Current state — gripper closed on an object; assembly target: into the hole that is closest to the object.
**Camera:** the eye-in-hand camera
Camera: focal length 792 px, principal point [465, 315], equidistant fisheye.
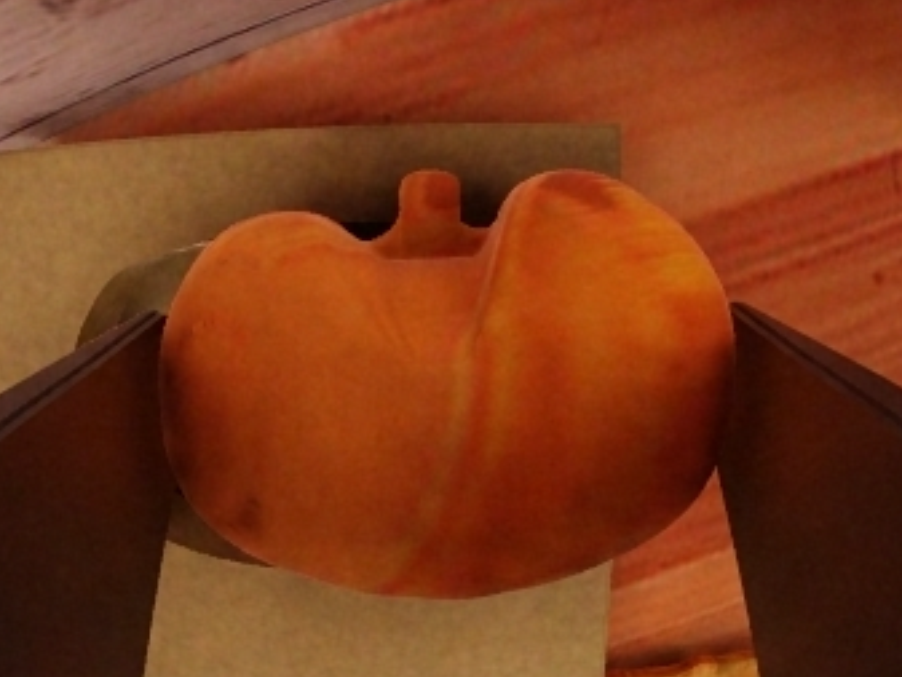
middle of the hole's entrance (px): [287, 406]
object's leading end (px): [446, 376]
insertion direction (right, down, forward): [-0.02, -0.15, 0.99]
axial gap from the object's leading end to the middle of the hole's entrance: 12 mm
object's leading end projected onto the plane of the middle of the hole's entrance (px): [446, 355]
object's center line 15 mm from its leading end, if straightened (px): [445, 410]

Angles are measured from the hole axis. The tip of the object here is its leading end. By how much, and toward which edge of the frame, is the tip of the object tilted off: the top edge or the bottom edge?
2° toward the top edge

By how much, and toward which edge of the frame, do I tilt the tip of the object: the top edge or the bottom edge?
2° toward the bottom edge

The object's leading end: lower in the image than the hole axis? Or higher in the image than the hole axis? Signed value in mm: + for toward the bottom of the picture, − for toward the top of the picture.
-7
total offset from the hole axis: 23 mm
